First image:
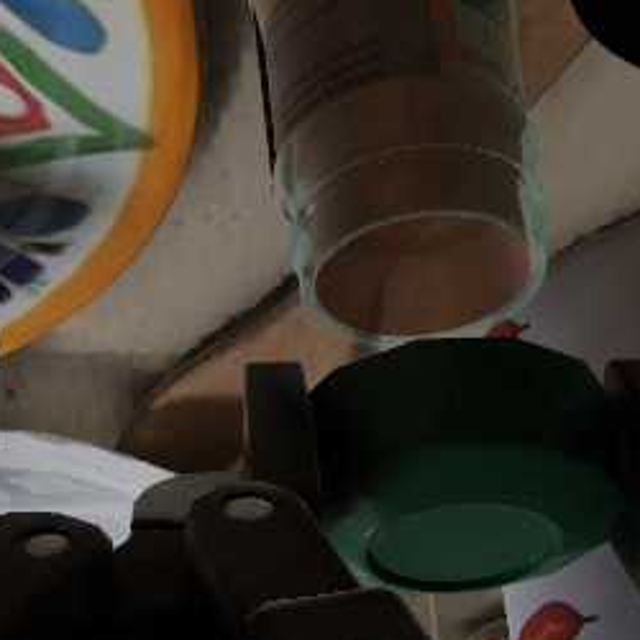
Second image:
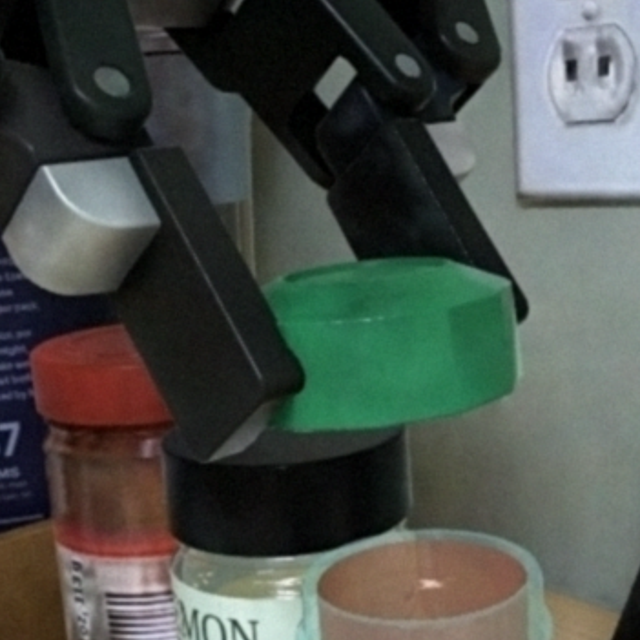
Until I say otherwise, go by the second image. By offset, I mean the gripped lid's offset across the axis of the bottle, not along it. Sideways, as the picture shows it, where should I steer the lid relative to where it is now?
Further right
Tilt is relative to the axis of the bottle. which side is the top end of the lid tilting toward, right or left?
left
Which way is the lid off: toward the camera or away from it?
Away from the camera, 3.4 mm.
